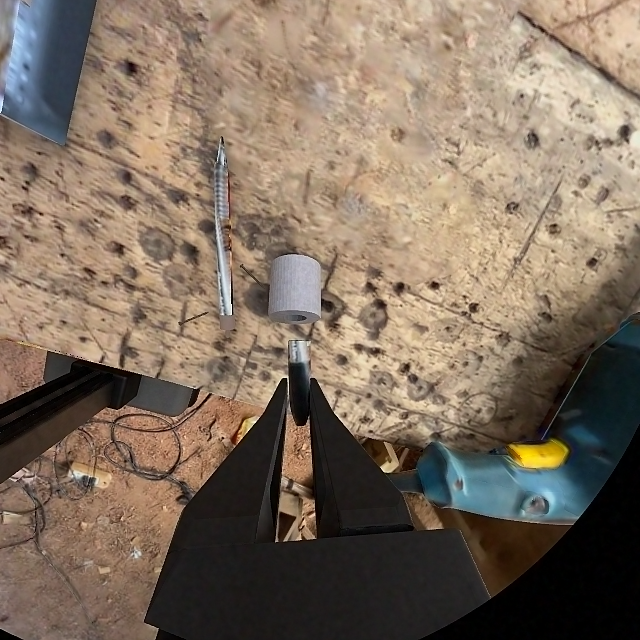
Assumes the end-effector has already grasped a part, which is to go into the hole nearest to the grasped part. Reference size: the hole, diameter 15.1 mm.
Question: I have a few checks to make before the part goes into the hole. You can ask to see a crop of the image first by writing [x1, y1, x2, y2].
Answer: [210, 300, 360, 450]
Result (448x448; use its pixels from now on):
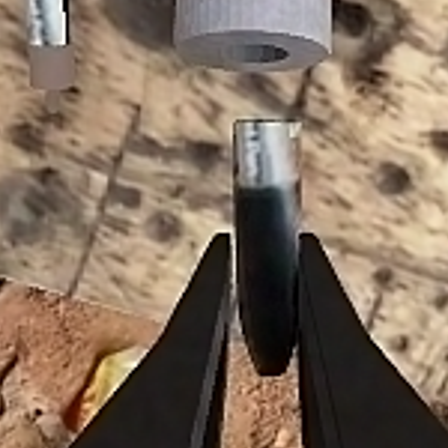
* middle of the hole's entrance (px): (253, 53)
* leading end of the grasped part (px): (267, 120)
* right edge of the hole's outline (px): (289, 54)
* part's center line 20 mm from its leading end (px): (267, 222)
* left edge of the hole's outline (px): (216, 52)
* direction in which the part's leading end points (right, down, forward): [0.00, -1.00, 0.07]
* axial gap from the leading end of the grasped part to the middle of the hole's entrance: 15 mm
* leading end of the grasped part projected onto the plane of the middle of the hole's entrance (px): (269, 49)
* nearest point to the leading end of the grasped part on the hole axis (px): (251, 123)

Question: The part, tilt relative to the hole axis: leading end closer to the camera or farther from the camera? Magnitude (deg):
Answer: 12° closer

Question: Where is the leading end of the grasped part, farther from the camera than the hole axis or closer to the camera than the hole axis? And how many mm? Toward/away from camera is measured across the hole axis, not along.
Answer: Can't tell exactly from this view: somewhere between 12 mm closer and 2 mm closer. A closer look or another angle would help.
